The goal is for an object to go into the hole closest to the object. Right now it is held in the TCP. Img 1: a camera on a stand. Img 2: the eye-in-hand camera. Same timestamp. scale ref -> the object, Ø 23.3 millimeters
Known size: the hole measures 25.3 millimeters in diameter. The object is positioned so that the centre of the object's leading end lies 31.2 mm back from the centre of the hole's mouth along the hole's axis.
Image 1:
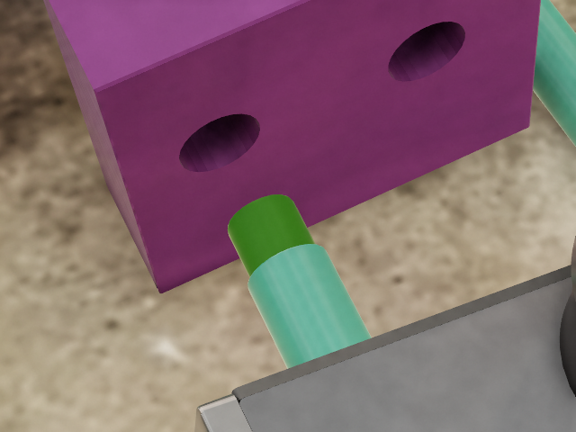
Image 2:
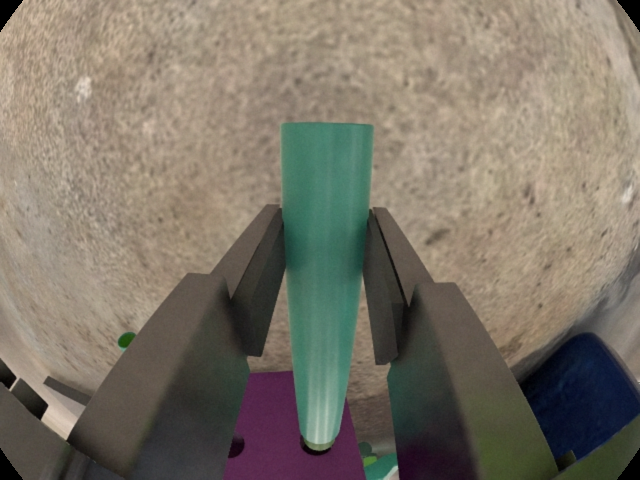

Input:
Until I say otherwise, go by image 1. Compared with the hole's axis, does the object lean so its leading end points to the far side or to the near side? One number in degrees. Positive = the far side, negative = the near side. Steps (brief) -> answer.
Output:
If it were straight, the object would be seen about 62° from end-on
It's seen about 64° from end-on
Its back end leans 64 - 62 = 2° to the far side, so its leading end points to the near side
Answer: -2

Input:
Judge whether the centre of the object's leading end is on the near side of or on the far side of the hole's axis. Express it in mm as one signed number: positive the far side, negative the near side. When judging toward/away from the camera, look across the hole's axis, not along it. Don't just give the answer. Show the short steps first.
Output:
Image 1: leading end at (259, 215), hole at (219, 143)
Image 2: leading end at (319, 437), hole at (316, 440)
Let g be the gap along the axis, d the offset away from image 1's camera, and s the offset to the right in image 1
s ≈ 0.2 mm
In image 1 it looks 22.4 mm out along the axis: 0.86 g + 0.52 d = 22.4
In image 2 it looks 2.3 mm out along the axis: 0.32 g + 0.92 d - 0.23 s = 2.3
Solving: g = 31.0 mm, d = -8.2 mm
Answer: -8.2

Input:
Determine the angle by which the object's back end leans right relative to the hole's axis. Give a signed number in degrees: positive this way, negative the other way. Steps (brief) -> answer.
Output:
Leading end at (259, 215)
30 mm back along its center line: (305, 305)
If it were straight, that would be at (306, 303)
The difference has a component of 2.5 px left
At about 3.77 px/mm, that's 2.5 / 3.77 = 0.7 mm
Its back end leans asin(0.7 / 30) = 1° that way, so its leading end points right
Answer: -1
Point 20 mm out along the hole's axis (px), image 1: (248, 197)
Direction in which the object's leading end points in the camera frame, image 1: [-0.41, -0.80, 0.44]
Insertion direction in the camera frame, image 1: [-0.43, -0.78, 0.47]
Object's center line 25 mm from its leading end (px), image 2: (319, 422)
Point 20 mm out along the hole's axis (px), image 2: (316, 432)
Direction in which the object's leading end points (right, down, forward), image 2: [-0.01, 0.90, 0.43]
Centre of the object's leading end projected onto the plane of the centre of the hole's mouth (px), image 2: (319, 450)
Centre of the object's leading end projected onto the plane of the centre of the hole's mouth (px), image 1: (213, 129)

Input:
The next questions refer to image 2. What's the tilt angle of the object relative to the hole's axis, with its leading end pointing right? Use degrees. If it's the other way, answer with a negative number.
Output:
-1

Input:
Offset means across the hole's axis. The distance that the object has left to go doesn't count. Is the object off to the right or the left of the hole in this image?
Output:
The right

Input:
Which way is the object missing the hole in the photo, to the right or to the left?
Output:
It's missing it to the right.
